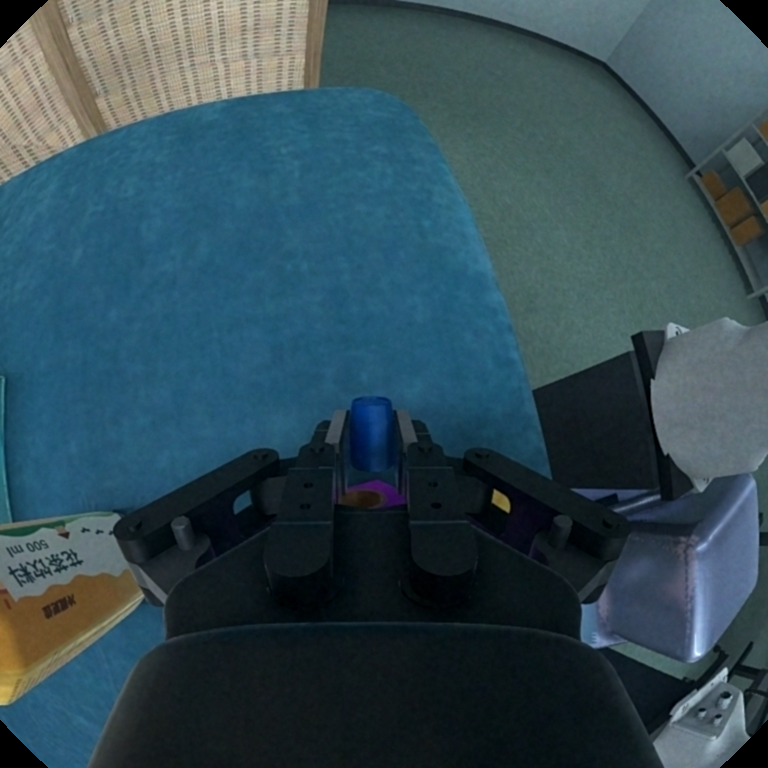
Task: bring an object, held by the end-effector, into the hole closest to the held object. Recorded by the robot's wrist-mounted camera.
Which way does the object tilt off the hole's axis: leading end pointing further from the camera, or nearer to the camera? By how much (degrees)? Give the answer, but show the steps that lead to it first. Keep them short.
Leading end at (372, 463)
20 mm back along its center line: (371, 420)
If it were straight, that would be at (371, 419)
The difference has a component of 0.9 px nearer to the camera
At about 0.48 px/mm, that's 0.9 / 0.48 = 1.9 mm
Its rear end leans asin(1.9 / 20) = 5° that way, so its leading end points further from the camera
Answer: Further, 5°

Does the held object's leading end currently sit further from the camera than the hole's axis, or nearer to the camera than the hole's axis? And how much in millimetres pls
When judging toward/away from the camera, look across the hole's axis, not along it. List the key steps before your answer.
Leading end at (372, 463), hole at (360, 499)
Gap along the axis ≈ 18.8 mm
Pushed straight in, it lands at (373, 501)
Its miss has a component of 2.8 px nearer to the camera
Scale that way ≈ 0.89 px/mm
Offset = 2.8 / 0.89 = 3.1 mm
Answer: Nearer, 3.1 mm

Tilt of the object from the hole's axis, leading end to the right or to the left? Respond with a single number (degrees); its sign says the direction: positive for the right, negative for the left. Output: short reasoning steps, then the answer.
Leading end at (372, 463)
20 mm back along its center line: (371, 420)
If it were straight, that would be at (371, 419)
The difference has a component of 0.5 px to the right
At about 2.32 px/mm, that's 0.5 / 2.32 = 0.2 mm
Its rear end leans asin(0.2 / 20) = 1° that way, so its leading end points to the left
Answer: -1

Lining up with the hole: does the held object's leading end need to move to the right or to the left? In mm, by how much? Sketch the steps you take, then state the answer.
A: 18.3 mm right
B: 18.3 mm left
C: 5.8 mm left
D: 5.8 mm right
Leading end at (372, 463), hole at (360, 499)
Gap along the axis ≈ 18.8 mm
Pushed straight in, it lands at (373, 501)
Its miss has a component of 12.4 px to the right
Scale that way ≈ 2.15 px/mm
Offset = 12.4 / 2.15 = 5.8 mm
Answer: C

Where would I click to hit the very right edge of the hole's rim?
(382, 498)

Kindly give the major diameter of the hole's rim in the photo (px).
43 px

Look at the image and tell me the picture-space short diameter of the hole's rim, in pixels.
18 px

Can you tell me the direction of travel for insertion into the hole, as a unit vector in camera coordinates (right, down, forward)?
[0.02, 0.99, 0.11]

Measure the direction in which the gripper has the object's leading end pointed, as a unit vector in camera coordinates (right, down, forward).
[0.00, 0.98, 0.20]

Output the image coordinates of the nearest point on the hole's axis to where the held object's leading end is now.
(359, 461)

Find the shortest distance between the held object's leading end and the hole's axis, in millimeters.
6.5 mm
